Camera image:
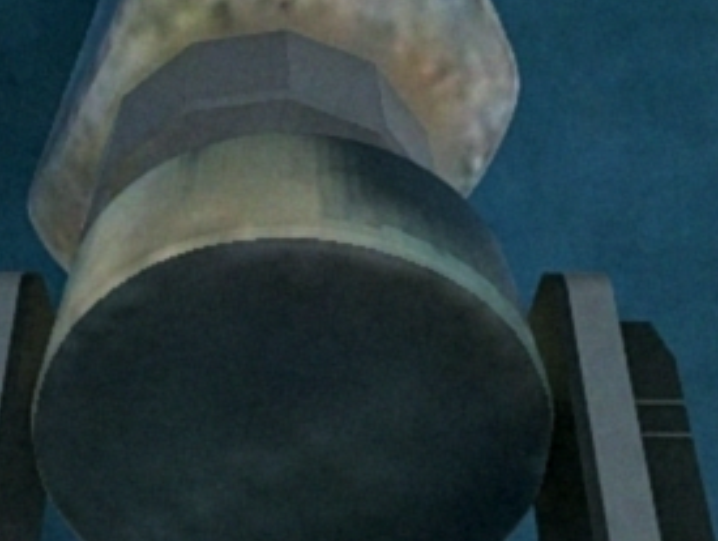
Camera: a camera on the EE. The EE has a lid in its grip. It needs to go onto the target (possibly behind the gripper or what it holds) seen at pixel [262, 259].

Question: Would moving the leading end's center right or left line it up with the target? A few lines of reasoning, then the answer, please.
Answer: Leading end at (286, 336), target at (262, 259)
Gap along the axis ≈ 19.5 mm
Pushed straight on, it lands at (285, 256)
Its miss has a component of 22.9 px right
Scale that way ≈ 6.7 px/mm
Offset = 22.9 / 6.7 = 3.4 mm
So: Left
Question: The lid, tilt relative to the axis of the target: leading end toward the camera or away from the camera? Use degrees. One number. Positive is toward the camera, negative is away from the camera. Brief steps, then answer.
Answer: If it were straight, the lid would be seen about 37° from end-on
It's seen about 36° from end-on
Its rear end leans 37 - 36 = 1° toward the camera, so its leading end points away from the camera
So: -1
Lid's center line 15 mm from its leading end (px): (288, 407)
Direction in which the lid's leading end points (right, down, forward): [0.04, -0.59, 0.80]
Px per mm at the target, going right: 6.7
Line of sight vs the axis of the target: 33°
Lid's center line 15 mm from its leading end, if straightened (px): (288, 409)
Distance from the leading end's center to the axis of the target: 3.4 mm
